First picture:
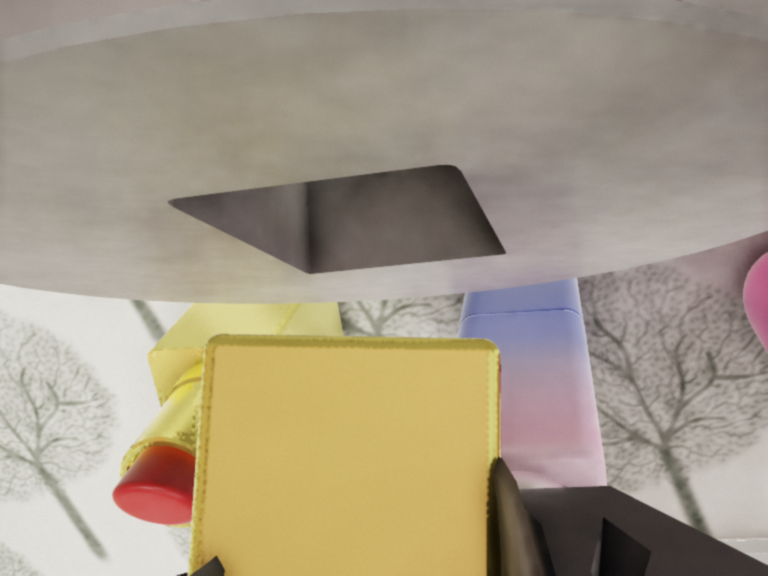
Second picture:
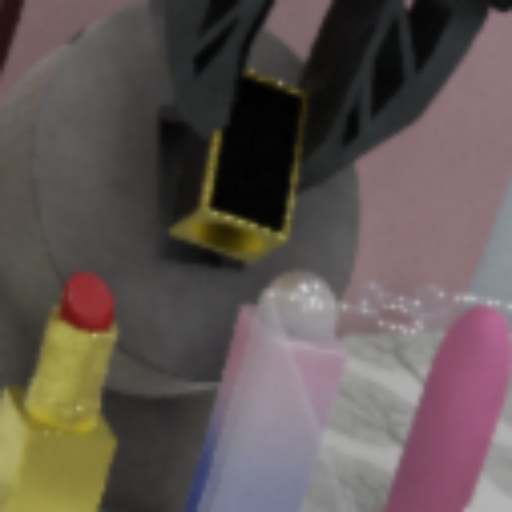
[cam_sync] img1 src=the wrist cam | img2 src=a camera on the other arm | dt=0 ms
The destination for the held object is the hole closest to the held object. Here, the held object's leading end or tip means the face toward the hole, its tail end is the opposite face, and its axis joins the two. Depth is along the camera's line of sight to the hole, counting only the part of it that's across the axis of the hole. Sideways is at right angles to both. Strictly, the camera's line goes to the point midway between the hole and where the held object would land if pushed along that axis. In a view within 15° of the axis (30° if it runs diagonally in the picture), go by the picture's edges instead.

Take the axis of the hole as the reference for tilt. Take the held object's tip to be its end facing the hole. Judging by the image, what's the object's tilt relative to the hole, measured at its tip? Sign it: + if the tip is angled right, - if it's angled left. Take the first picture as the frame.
5°
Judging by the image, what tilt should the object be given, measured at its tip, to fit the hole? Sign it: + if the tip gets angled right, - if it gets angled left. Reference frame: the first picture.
-5°
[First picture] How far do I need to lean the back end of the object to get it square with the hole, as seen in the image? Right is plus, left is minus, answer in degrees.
5°
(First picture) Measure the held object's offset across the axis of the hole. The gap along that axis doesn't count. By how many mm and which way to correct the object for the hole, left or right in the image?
1 mm right
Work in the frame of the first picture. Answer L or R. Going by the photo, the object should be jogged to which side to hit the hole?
R
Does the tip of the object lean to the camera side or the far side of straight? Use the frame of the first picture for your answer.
It leans to the far side, by 3°.
